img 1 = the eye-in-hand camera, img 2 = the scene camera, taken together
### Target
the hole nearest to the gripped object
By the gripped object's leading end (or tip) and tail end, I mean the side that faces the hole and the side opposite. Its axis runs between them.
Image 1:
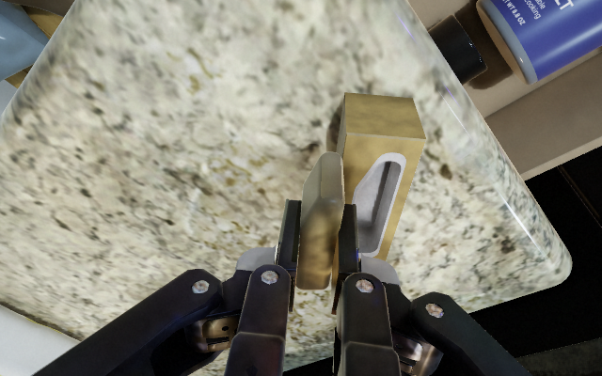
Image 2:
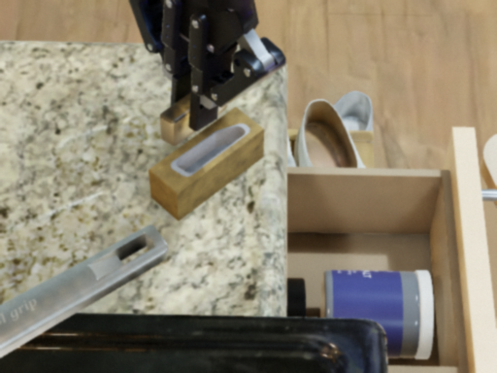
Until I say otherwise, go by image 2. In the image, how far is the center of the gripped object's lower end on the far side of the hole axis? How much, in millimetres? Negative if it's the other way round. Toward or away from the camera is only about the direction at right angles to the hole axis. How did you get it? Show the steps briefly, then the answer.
Image 2: leading end at (194, 123), hole at (210, 147)
Image 1: leading end at (317, 201), hole at (369, 212)
Let g be the gap along the axis, d the offset away from image 2's camera, and s the offset to the right in image 2
s ≈ -10.8 mm
In image 2 it looks 17.3 mm out along the axis: 0.63 g + 0.78 d + 0.01 s = 17.3
In image 1 it looks -6.4 mm out along the axis: 0.71 g - 0.58 d - 0.4 s = -6.4
Solving: g = 1.9 mm, d = 20.8 mm
Answer: +20.8
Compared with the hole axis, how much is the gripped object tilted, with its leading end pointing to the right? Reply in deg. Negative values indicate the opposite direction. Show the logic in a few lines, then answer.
Leading end at (194, 123)
10 mm back along its center line: (193, 114)
If it were straight, that would be at (194, 114)
The difference has a component of 0.1 px to the left
At about 1.43 px/mm, that's 0.1 / 1.43 = 0.1 mm
Its tail end leans asin(0.1 / 10) = 1° that way, so its leading end points to the right
Answer: +1
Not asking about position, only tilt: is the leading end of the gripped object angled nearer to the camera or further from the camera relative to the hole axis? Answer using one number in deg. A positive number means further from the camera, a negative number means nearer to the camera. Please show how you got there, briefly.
Leading end at (194, 123)
10 mm back along its center line: (193, 114)
If it were straight, that would be at (194, 114)
The difference has a component of 0.1 px nearer to the camera
At about 1.1 px/mm, that's 0.1 / 1.1 = 0.1 mm
Its tail end leans asin(0.1 / 10) = 1° that way, so its leading end points further from the camera
Answer: +1
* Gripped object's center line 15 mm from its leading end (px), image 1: (316, 228)
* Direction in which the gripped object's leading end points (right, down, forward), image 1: [0.07, -0.66, 0.74]
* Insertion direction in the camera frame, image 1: [0.07, -0.66, 0.75]
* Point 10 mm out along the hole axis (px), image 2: (210, 138)
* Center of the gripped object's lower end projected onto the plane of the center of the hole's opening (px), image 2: (194, 124)
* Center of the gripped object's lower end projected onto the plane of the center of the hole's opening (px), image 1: (317, 198)
